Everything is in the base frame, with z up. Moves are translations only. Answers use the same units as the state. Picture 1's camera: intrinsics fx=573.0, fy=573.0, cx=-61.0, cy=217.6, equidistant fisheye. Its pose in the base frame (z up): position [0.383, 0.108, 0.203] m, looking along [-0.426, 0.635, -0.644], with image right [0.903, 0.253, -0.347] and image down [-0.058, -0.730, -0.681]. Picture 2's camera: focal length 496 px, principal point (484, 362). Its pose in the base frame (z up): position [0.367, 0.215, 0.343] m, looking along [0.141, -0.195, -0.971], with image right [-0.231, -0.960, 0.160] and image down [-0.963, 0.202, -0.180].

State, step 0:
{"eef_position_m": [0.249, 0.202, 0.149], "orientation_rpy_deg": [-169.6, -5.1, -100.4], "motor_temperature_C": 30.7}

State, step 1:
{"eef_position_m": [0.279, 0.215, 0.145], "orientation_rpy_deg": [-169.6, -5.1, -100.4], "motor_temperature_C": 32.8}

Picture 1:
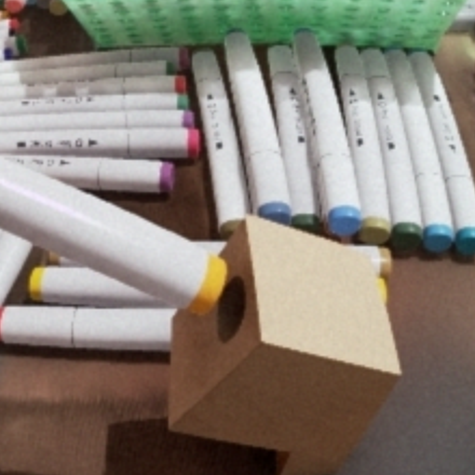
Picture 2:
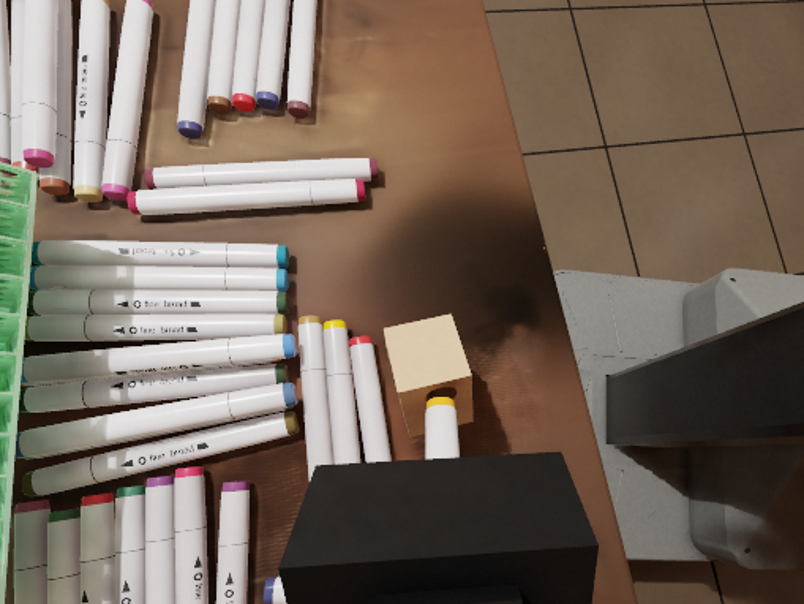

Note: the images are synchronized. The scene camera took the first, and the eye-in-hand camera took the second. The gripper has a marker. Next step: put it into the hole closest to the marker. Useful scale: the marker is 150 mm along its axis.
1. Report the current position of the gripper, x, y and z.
[0.279, 0.215, 0.145]

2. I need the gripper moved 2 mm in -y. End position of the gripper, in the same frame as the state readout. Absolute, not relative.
[0.279, 0.213, 0.145]
